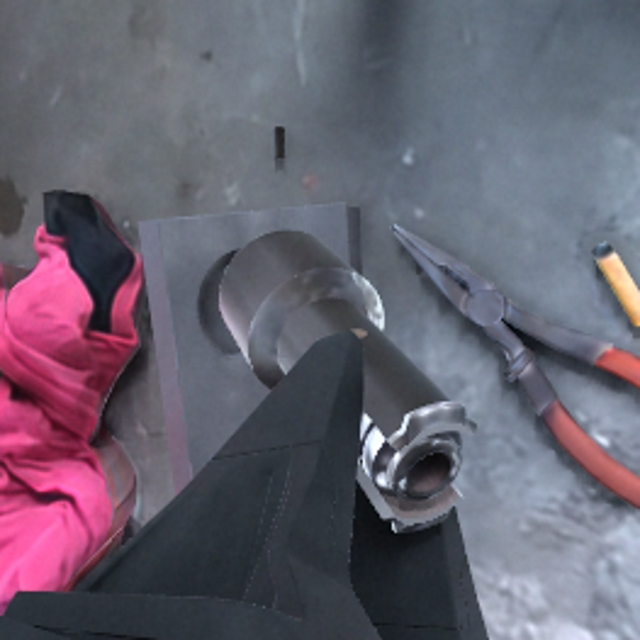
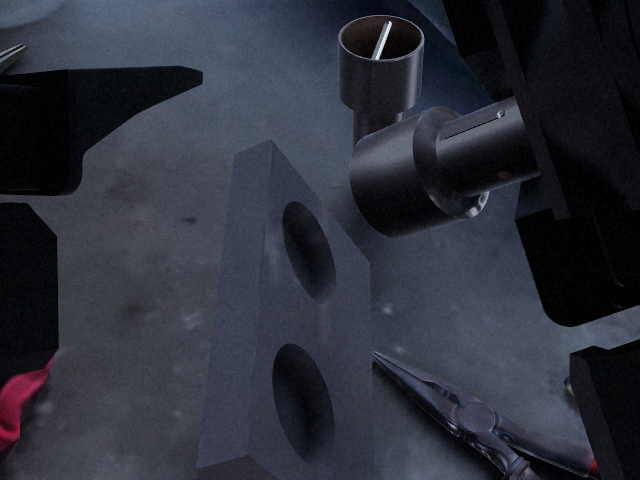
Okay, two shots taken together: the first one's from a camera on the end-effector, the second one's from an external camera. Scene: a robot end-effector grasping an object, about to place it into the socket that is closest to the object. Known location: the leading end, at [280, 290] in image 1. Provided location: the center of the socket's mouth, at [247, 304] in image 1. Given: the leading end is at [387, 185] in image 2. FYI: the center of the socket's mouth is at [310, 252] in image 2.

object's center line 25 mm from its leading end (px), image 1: [310, 326]
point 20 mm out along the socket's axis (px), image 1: [278, 308]
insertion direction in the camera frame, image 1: [-0.58, -0.13, 0.81]
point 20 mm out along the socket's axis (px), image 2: [357, 235]
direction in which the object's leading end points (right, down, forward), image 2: [-0.66, 0.22, 0.72]
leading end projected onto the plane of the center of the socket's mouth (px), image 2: [297, 219]
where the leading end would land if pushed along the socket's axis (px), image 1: [221, 284]

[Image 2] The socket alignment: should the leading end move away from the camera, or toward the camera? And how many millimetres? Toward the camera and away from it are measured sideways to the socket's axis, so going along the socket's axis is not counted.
0.6 mm away

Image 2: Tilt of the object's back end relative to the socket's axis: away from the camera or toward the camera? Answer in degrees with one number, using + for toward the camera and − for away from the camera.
24

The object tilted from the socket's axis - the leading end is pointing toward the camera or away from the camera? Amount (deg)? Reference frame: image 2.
24° away

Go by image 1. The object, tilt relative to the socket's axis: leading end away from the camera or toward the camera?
away

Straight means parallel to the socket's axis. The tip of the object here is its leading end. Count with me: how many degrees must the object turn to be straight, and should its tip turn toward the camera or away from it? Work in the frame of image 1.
11 degrees, toward the camera.

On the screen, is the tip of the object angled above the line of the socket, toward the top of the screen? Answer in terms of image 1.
Yes

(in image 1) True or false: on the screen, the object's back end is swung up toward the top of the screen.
False
